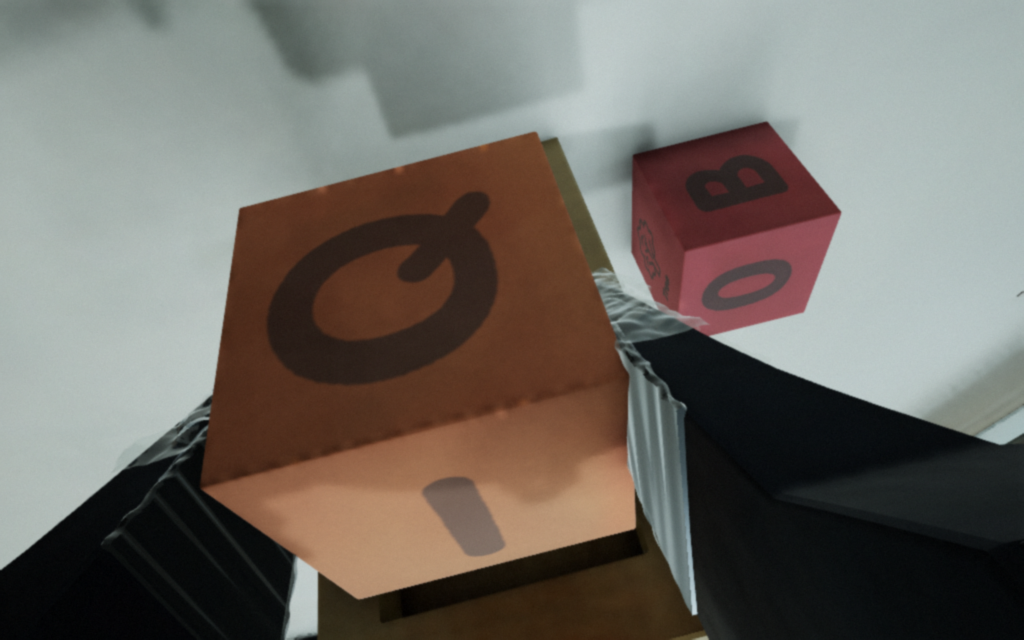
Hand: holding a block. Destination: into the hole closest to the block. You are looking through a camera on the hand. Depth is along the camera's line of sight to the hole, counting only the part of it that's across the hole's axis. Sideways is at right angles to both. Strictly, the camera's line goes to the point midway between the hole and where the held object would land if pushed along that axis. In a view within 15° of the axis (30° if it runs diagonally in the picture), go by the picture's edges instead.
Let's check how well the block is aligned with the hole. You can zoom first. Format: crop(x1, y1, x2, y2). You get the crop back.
crop(300, 80, 860, 640)
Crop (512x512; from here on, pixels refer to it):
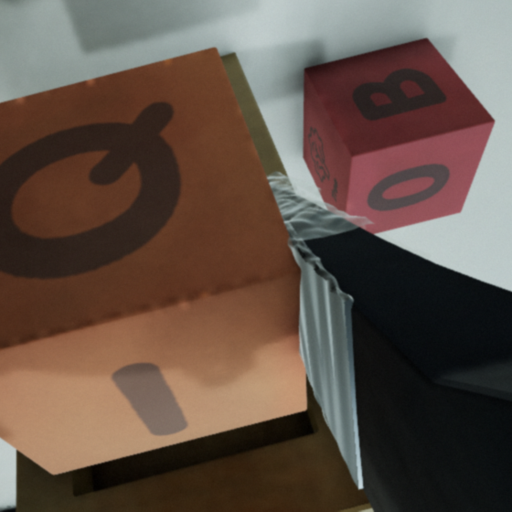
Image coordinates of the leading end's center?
(159, 329)
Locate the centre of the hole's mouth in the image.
(174, 350)
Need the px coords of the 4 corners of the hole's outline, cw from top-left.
(61, 288), (253, 235), (319, 431), (73, 497)
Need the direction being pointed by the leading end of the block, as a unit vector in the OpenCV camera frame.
[0.17, 0.61, 0.77]
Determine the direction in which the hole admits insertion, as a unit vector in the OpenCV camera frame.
[0.18, 0.60, 0.78]
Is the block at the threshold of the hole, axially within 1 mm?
no
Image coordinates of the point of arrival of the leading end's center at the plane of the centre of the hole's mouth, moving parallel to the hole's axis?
(176, 360)
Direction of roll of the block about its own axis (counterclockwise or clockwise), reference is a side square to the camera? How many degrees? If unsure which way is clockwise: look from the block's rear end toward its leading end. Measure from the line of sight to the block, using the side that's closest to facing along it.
13 deg clockwise
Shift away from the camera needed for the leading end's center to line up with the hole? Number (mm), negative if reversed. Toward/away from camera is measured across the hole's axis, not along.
2.6
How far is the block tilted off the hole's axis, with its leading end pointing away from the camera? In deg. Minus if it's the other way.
0
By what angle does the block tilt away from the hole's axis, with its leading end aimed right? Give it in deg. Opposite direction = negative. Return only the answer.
-1
